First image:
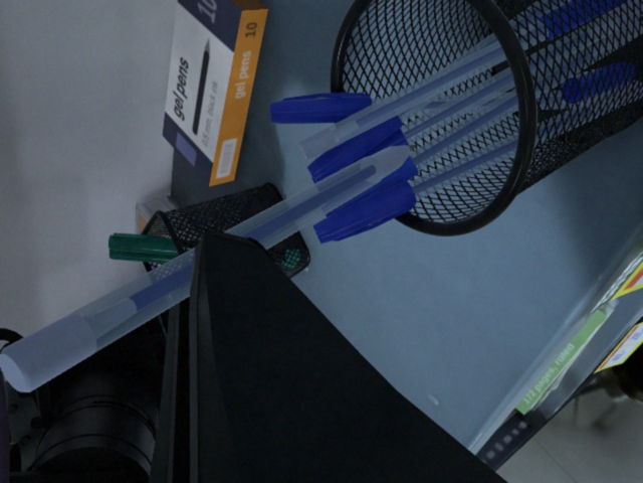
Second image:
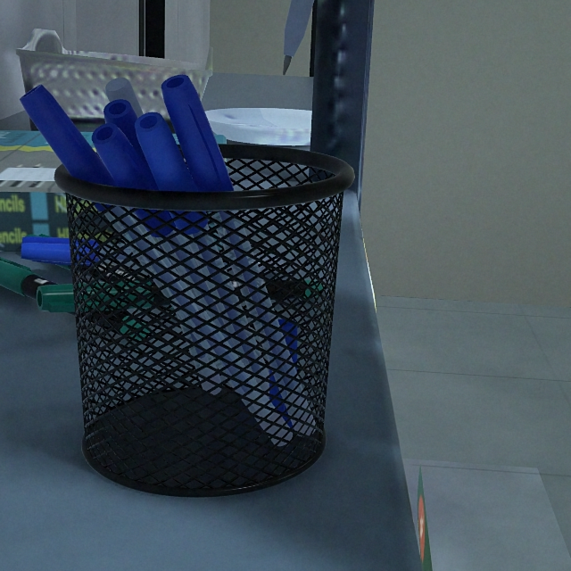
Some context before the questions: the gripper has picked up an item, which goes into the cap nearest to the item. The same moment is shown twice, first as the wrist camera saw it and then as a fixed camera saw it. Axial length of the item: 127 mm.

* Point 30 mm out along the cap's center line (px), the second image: (284, 235)
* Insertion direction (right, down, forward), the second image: [-0.01, 0.96, 0.29]
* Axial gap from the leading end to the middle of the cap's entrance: 81.3 mm
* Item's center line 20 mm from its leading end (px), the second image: (299, 10)
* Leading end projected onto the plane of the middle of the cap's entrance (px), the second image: (281, 323)
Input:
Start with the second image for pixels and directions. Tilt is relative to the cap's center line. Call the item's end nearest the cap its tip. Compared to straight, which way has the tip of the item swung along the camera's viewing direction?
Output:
Toward the camera
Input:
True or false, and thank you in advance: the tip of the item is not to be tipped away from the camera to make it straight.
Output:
False
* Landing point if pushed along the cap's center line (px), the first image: (570, 90)
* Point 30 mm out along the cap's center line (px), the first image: (522, 108)
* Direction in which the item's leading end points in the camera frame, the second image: [-0.25, 0.96, 0.16]
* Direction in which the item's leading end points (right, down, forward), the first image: [0.57, -0.37, 0.73]
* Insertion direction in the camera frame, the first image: [0.77, -0.33, 0.55]
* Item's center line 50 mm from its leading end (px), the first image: (316, 201)
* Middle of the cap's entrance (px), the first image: (571, 90)
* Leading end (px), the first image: (415, 145)
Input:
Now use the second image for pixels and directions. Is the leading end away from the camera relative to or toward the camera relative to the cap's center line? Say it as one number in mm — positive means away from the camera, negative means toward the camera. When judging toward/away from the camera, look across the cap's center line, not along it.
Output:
-0.2
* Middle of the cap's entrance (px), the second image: (283, 322)
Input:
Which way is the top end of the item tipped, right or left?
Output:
It's tipped right.
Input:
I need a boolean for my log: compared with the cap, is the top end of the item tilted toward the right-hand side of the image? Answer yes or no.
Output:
yes
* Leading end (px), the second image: (283, 74)
